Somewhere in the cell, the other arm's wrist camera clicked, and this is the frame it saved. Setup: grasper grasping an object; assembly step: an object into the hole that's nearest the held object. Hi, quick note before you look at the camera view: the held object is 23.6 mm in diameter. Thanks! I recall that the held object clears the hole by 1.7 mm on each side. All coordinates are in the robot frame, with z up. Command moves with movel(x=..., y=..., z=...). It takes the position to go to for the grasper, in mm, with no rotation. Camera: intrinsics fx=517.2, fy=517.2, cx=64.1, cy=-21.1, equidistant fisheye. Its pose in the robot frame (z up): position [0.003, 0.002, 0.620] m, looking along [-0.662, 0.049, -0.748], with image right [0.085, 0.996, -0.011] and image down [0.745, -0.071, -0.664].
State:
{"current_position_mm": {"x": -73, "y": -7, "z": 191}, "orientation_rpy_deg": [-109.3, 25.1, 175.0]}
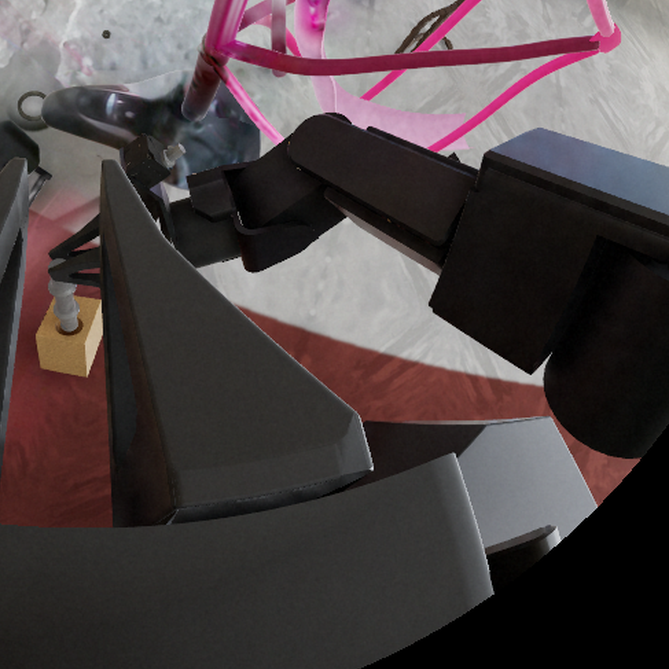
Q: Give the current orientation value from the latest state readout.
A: [-109.3, 25.1, 175.0]
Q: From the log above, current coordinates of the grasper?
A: {"x": -73, "y": -7, "z": 191}
